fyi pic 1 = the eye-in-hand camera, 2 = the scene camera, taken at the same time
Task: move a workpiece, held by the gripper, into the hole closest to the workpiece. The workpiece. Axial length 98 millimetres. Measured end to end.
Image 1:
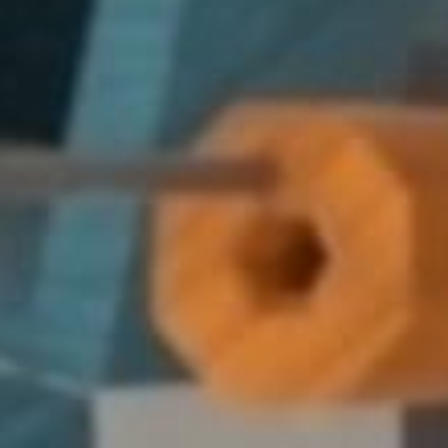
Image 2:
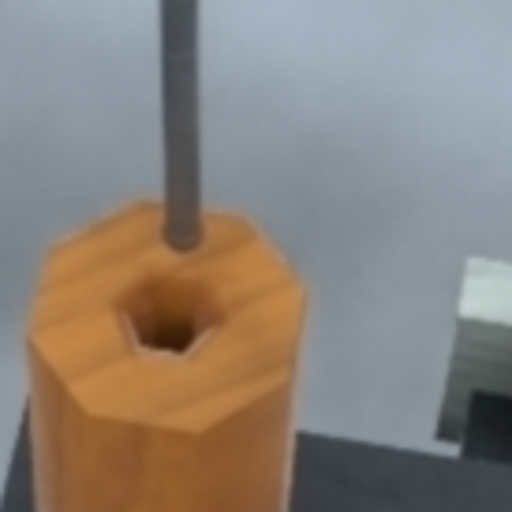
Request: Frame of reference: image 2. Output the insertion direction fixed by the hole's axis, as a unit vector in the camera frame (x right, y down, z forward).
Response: [-0.03, 0.49, 0.87]
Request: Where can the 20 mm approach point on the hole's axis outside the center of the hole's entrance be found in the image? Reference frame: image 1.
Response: (115, 260)
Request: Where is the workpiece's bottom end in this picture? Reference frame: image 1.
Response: (273, 174)
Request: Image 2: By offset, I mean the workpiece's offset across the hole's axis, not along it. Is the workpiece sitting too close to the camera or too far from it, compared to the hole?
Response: Too far
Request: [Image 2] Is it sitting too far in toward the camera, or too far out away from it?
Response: Too far out away from it
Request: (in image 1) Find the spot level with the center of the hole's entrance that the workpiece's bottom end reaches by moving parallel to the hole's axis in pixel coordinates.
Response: (283, 174)
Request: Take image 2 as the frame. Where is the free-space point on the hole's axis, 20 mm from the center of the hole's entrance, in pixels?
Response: (171, 163)
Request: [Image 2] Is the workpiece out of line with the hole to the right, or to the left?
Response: right
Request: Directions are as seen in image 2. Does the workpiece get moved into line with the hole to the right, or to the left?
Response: left
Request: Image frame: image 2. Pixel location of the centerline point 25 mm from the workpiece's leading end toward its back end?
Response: (180, 51)
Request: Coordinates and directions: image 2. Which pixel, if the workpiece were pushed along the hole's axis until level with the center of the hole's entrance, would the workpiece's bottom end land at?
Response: (183, 252)
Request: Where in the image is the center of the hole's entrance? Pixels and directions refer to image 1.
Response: (280, 257)
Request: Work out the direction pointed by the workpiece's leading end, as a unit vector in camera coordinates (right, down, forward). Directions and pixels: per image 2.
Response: [0.00, 0.48, 0.88]
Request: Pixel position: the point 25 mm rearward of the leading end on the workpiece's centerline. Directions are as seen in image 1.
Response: (54, 176)
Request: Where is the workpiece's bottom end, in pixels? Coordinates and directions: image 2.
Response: (183, 243)
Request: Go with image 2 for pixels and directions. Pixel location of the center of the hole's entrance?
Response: (168, 311)
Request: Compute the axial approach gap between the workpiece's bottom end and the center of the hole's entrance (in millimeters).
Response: 1.3 mm
